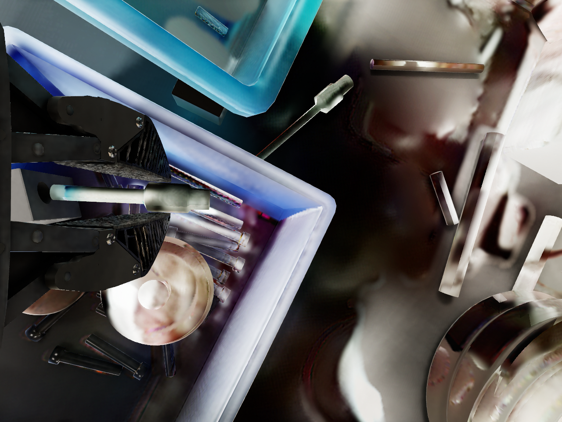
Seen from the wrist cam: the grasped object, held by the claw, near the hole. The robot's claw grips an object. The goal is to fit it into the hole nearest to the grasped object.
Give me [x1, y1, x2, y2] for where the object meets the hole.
[20, 140, 120, 240]
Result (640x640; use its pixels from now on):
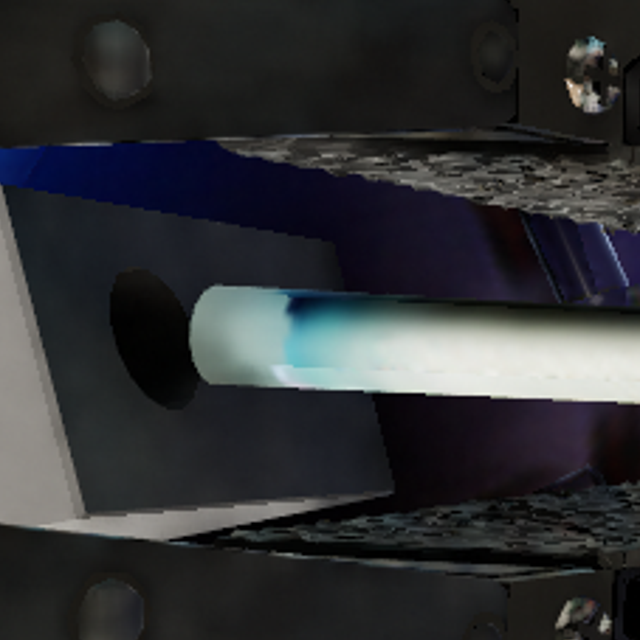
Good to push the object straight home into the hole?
No. Swing the object's rear end 15° toward the top of the picture and 2° to the far side, pivoting on its leading end. Move the object 2.3 mm to the far side. Then guide it straight in.
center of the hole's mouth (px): (155, 338)
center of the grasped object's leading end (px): (217, 334)
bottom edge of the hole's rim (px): (179, 409)
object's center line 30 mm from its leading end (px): (574, 351)
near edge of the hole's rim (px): (115, 345)
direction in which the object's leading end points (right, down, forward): [-0.99, -0.04, -0.16]
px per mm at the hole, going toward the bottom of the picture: 11.3
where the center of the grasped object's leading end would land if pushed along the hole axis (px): (145, 348)
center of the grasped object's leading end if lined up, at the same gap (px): (227, 324)
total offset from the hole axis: 2.4 mm
